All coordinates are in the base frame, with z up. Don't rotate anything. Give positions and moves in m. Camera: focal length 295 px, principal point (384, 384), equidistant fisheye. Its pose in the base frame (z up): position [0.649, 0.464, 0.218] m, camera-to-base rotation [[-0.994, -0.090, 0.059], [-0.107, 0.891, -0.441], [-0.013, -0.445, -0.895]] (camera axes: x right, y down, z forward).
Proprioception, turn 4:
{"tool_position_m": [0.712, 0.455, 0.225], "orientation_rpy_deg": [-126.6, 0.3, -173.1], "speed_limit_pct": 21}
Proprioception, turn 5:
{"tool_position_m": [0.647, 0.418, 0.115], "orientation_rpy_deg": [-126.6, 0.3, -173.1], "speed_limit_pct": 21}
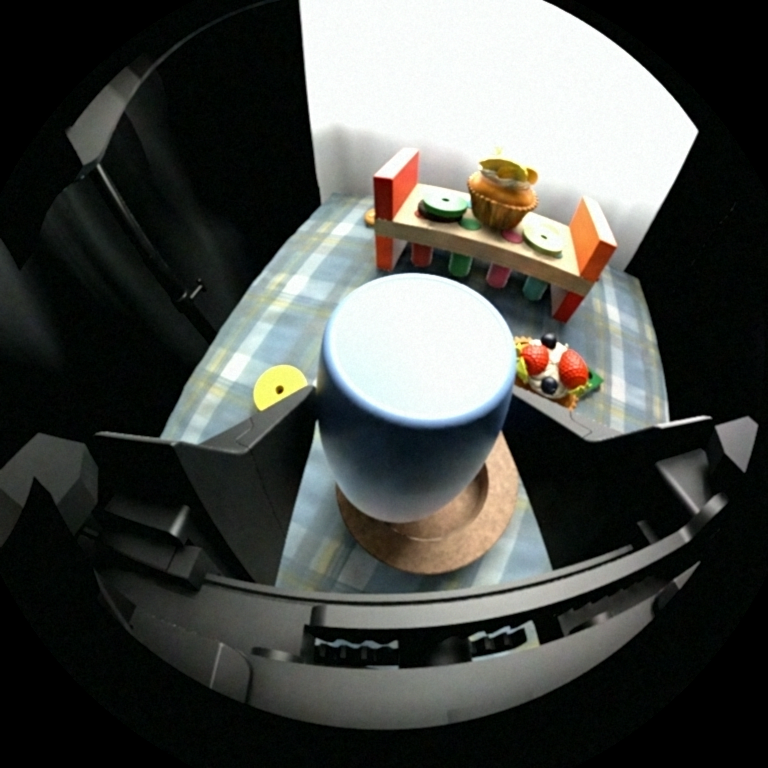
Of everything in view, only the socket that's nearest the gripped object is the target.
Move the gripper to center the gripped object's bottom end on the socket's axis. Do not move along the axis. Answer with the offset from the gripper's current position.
[-0.021, 0.010, 0.000]
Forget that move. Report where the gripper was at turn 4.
[0.712, 0.455, 0.225]
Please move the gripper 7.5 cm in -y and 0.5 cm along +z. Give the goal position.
[0.647, 0.343, 0.120]
